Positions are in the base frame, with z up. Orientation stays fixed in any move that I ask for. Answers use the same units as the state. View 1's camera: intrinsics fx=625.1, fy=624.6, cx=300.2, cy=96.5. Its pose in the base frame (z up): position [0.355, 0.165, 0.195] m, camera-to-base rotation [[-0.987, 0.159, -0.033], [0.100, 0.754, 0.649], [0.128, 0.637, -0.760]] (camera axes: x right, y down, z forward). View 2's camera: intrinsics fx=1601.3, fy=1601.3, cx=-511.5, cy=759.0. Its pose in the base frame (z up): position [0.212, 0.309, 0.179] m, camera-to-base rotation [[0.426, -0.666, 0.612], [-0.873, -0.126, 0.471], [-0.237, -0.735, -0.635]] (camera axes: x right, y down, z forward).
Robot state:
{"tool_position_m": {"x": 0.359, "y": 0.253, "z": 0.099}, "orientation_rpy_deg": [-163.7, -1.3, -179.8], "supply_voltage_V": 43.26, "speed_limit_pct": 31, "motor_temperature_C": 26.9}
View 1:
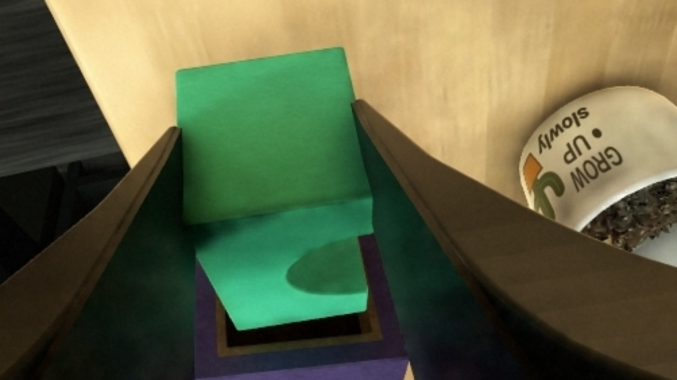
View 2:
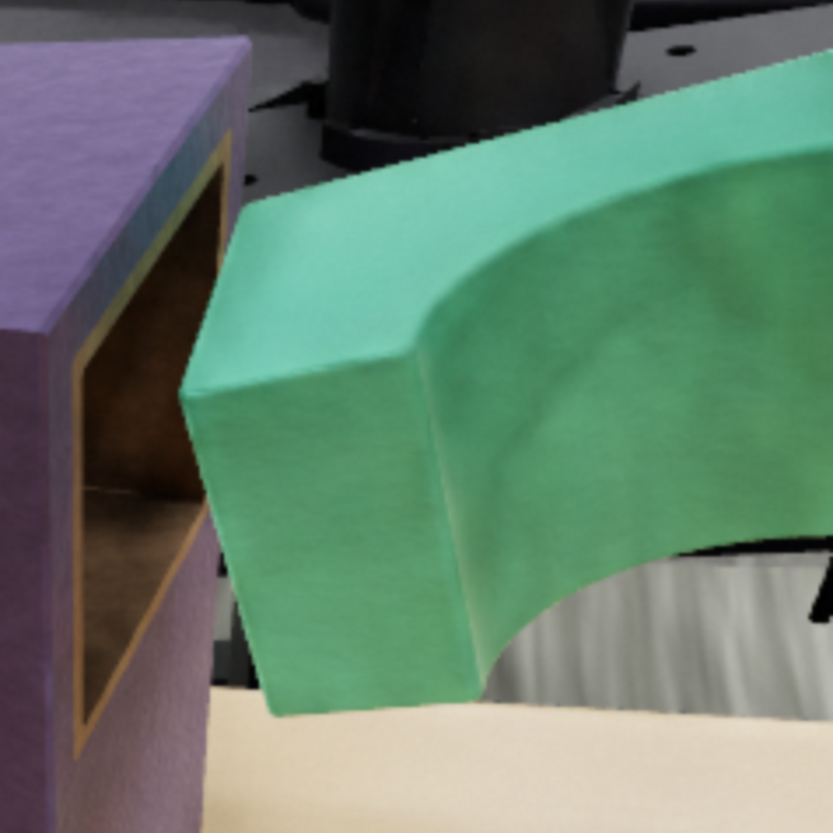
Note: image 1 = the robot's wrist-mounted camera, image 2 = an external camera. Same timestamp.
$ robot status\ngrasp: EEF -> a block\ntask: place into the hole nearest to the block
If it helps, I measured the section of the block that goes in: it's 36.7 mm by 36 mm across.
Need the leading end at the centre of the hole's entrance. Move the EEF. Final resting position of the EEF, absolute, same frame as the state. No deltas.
{"x": 0.361, "y": 0.262, "z": 0.099}
